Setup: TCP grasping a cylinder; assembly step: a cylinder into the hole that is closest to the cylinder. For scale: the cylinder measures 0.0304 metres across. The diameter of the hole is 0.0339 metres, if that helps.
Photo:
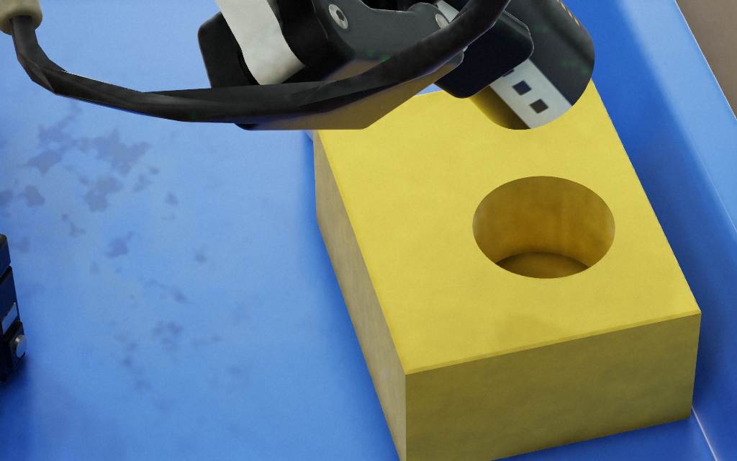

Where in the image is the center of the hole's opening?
(543,226)
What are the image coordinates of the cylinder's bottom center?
(536,72)
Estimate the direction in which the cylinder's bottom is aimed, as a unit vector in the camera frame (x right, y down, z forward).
[0.47, 0.42, 0.78]
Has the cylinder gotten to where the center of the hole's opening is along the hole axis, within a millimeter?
No
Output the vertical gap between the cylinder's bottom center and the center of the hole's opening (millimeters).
40
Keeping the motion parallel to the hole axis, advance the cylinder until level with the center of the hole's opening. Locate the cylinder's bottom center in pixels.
(531,196)
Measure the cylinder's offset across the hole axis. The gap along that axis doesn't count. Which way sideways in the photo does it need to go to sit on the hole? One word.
right
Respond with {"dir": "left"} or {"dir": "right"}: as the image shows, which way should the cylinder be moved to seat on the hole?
{"dir": "right"}
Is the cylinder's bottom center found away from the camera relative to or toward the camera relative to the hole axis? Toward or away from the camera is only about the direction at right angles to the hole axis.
Away
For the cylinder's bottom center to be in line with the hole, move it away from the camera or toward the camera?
Toward
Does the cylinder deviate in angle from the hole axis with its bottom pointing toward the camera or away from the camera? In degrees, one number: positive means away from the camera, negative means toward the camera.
18
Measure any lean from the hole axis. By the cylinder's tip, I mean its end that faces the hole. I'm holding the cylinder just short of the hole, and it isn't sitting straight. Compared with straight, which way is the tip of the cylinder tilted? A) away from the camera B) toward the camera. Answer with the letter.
A
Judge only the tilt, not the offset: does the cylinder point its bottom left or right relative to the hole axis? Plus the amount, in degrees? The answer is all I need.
26° right
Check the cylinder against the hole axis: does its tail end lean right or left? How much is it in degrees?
26° left
